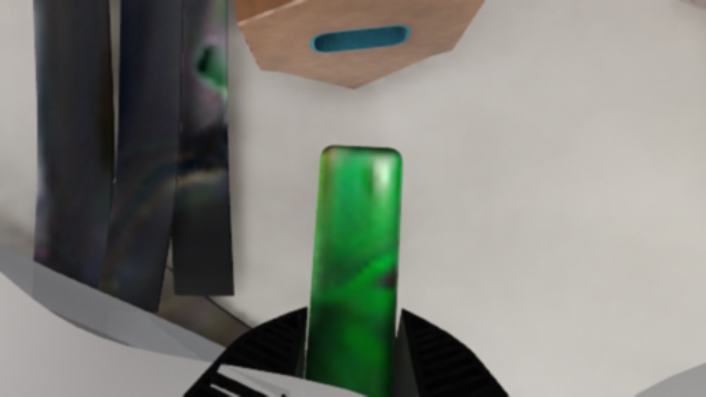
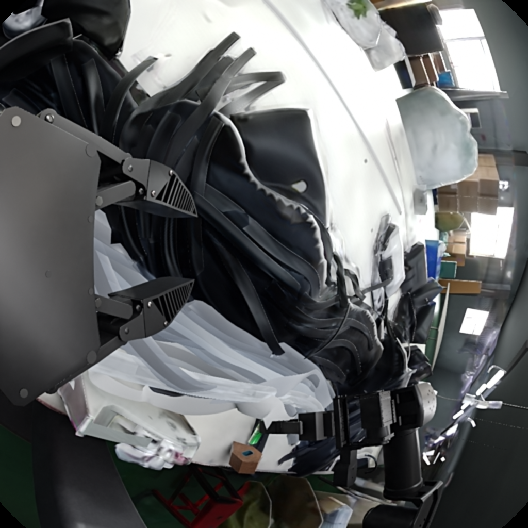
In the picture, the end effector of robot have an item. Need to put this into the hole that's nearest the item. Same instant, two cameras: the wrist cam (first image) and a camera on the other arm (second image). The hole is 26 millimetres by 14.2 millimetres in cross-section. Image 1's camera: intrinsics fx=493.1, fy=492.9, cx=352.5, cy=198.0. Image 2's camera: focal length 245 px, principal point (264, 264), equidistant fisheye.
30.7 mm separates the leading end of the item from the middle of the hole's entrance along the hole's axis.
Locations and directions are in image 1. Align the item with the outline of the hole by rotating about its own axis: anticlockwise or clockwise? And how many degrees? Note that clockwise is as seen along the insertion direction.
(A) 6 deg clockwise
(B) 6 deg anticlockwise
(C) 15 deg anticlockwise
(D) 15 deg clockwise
A
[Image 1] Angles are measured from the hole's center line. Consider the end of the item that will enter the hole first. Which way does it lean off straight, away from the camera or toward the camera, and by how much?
Away from the camera, 6°
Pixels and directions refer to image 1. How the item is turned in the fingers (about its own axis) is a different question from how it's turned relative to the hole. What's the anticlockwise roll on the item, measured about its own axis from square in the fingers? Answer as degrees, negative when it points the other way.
+7
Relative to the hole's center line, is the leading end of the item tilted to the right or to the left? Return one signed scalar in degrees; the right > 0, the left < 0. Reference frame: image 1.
+11
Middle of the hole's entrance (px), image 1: (360, 39)
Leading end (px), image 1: (362, 148)
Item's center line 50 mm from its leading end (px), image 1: (349, 332)
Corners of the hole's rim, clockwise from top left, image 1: (313, 34), (409, 24), (402, 44), (315, 53)
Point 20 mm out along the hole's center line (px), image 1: (368, 109)
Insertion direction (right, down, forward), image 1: [-0.12, -0.99, 0.05]
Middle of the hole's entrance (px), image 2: (247, 453)
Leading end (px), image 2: (251, 443)
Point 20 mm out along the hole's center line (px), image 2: (249, 447)
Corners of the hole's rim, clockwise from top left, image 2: (241, 452), (249, 450), (253, 453), (245, 456)
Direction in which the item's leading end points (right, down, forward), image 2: [-0.44, 0.88, -0.17]
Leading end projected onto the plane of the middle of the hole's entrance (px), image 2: (248, 452)
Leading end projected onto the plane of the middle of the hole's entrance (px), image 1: (349, 41)
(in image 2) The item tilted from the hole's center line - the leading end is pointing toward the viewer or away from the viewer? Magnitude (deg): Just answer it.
Toward, 6 deg
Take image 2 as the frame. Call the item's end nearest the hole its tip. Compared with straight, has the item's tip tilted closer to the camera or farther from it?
Closer to the camera.
